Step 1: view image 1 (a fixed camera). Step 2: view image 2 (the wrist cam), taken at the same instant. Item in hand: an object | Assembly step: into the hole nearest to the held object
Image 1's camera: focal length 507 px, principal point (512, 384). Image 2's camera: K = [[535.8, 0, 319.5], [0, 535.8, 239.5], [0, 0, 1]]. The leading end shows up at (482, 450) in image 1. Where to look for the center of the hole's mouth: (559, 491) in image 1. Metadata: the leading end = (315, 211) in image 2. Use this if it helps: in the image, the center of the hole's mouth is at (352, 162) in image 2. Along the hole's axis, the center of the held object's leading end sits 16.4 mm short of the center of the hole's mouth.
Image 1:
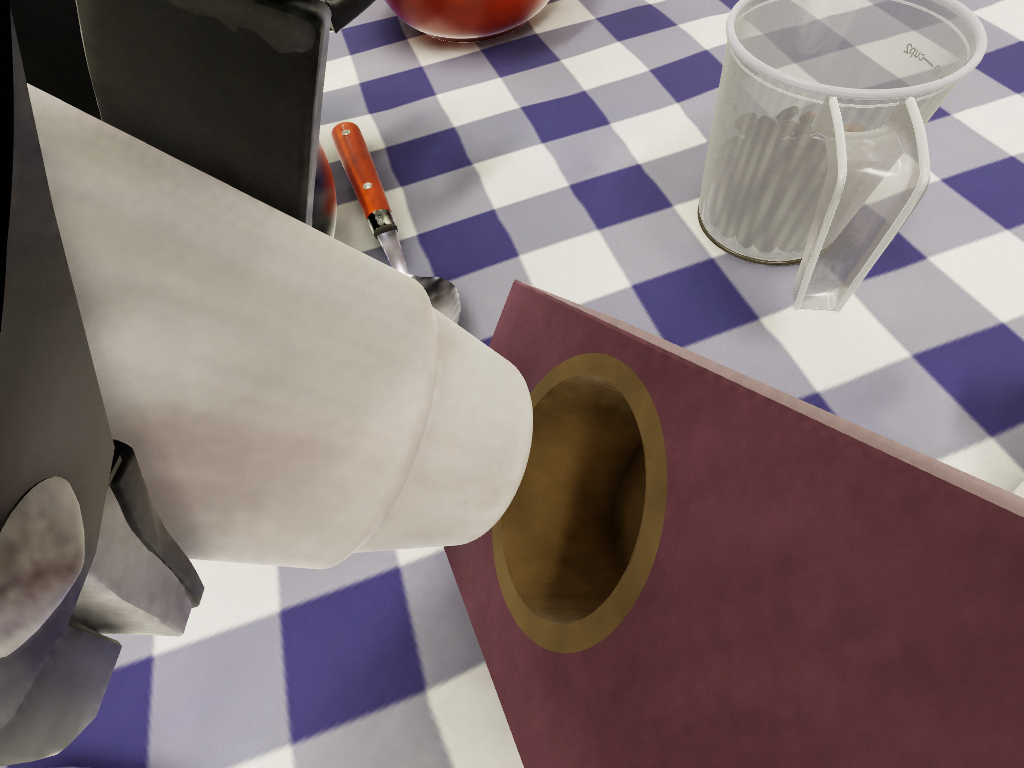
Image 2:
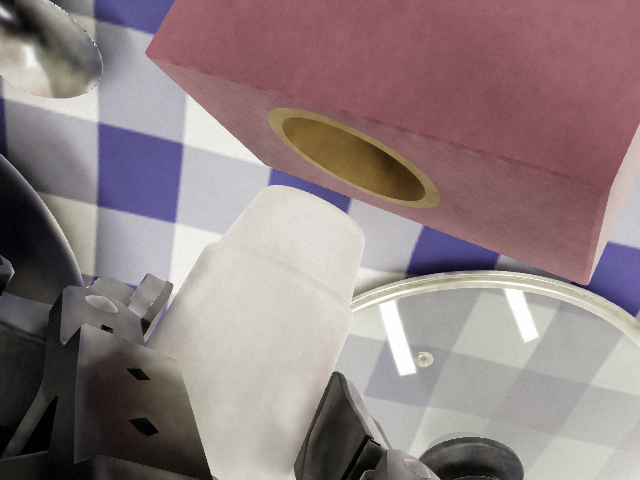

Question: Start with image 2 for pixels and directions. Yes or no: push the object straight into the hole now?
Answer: No. Tilt the object's rear end 7.1 degrees farther from the camera, pivoting on its leading end. Shift the object 2 mm right and 3 mm farther from the camera. Then slide it straight in.
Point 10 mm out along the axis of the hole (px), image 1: (509, 481)
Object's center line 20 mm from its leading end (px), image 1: (360, 415)
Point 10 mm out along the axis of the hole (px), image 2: (334, 195)
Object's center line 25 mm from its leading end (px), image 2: (270, 301)
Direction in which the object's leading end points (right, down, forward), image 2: [0.43, -0.87, 0.24]
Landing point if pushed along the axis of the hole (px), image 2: (345, 154)
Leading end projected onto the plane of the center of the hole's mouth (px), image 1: (568, 468)
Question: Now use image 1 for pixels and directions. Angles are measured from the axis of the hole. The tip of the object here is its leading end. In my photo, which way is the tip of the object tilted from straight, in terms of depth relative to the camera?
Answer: Away from the camera
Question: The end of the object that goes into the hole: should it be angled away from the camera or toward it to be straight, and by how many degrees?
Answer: Toward the camera, 6.3°
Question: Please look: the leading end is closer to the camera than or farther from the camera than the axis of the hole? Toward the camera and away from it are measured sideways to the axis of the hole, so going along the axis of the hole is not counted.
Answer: Closer
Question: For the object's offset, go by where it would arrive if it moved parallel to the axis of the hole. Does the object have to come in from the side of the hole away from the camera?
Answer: No
